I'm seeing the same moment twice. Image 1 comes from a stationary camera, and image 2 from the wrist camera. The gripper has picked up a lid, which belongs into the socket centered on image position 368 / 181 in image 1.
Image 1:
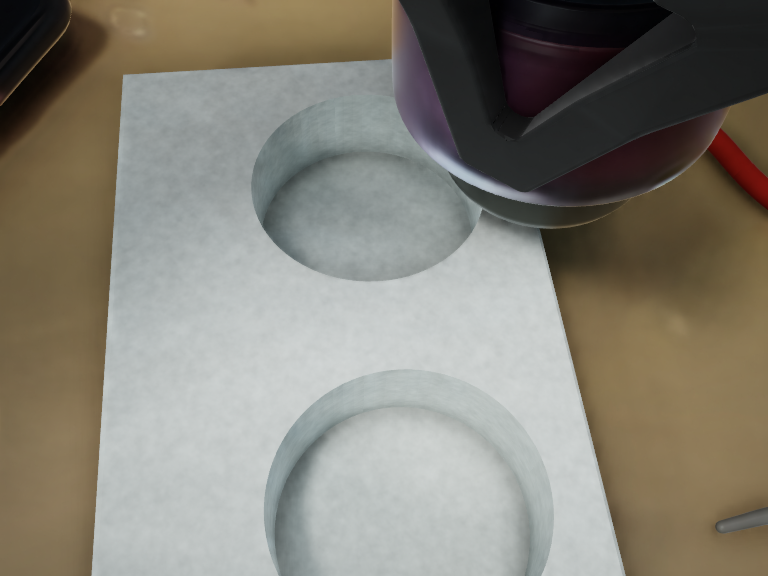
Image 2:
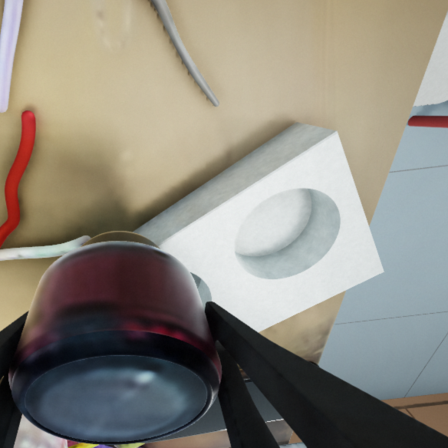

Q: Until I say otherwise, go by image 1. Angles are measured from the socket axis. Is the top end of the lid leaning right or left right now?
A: Left
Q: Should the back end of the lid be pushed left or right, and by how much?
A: Right, 4°
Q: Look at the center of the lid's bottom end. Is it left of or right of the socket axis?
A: Right
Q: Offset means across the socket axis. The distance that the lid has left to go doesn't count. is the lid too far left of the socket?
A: no
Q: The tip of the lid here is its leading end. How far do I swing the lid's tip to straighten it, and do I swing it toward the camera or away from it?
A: 2°, away from the camera
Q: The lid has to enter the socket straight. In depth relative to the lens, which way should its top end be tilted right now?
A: Toward the lens
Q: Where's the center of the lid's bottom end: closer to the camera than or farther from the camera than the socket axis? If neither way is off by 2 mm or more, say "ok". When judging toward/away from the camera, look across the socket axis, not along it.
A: Farther
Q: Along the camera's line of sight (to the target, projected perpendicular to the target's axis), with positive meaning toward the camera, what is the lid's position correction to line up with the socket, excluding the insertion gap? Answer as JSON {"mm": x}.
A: {"mm": 14.2}
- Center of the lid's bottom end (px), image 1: [542, 153]
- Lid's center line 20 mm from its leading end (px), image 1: [555, 92]
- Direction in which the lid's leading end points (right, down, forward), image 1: [0.03, 0.52, 0.86]
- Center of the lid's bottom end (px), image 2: [120, 266]
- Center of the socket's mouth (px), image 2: [165, 305]
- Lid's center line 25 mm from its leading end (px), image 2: [120, 304]
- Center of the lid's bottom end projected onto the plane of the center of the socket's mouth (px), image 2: [120, 262]
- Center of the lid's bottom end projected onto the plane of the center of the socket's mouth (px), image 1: [539, 163]
